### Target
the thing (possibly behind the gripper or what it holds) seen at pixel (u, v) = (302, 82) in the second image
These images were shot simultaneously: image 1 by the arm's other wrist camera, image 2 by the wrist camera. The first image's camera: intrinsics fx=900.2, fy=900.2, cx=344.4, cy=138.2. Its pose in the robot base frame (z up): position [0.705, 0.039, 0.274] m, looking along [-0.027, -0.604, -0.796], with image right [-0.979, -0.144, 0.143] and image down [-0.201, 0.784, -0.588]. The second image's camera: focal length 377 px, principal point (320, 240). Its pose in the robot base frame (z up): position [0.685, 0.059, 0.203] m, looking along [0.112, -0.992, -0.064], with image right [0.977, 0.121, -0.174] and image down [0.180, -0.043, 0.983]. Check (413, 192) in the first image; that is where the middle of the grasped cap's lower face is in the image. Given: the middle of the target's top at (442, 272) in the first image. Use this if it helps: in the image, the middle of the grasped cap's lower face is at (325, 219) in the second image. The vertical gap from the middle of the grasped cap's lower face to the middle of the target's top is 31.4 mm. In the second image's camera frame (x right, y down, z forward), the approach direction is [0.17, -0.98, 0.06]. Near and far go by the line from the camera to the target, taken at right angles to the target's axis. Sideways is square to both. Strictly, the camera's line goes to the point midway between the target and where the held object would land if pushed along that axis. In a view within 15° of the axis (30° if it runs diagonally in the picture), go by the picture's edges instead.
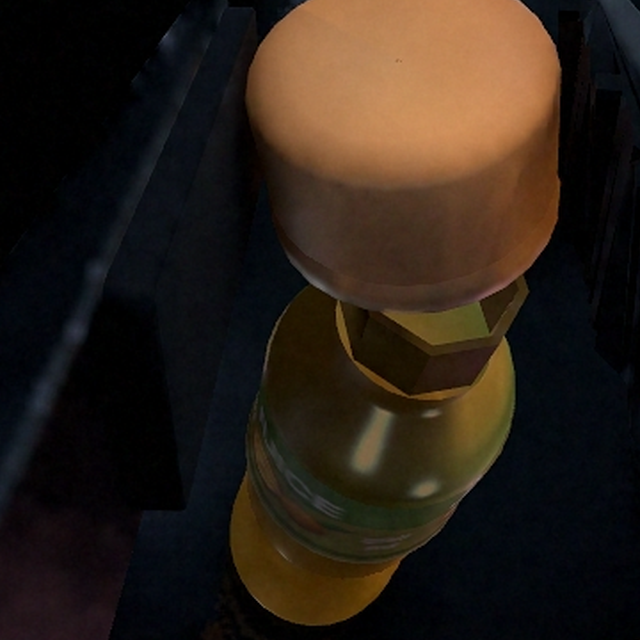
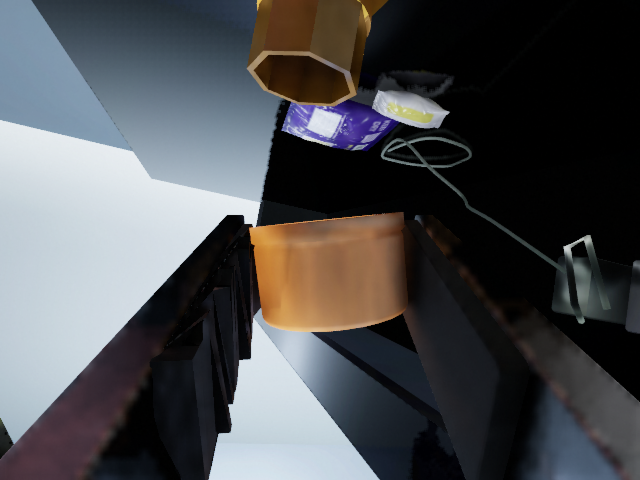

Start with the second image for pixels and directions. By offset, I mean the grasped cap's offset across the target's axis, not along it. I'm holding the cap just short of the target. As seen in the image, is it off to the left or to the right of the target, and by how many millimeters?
To the right, 10 mm
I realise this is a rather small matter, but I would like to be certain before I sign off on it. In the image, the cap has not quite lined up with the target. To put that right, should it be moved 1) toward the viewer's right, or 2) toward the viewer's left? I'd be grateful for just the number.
2
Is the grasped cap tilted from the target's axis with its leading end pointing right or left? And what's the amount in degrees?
16.3° left
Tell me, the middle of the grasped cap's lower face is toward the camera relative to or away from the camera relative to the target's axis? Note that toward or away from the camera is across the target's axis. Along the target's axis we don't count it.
Toward
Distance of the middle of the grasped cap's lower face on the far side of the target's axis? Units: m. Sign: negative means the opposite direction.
-0.009
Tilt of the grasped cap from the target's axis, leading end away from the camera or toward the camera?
Toward
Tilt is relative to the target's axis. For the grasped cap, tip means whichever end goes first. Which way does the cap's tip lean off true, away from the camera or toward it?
Toward
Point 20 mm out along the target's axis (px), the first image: (478, 197)
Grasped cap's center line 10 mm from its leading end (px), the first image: (406, 128)
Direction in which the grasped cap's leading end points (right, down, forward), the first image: [0.13, 0.69, 0.72]
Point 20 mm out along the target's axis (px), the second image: (286, 166)
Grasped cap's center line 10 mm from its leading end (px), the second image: (330, 268)
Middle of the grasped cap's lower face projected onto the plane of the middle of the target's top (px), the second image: (351, 72)
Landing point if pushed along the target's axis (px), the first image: (366, 316)
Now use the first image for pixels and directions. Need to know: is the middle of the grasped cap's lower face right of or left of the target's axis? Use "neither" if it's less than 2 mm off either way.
Left
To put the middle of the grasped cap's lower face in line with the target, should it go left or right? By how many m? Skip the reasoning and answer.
0.007 m right
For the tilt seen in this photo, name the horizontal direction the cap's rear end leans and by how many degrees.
Left, 17.3°
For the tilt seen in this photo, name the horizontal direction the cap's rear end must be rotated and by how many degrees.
Right, 17.3°
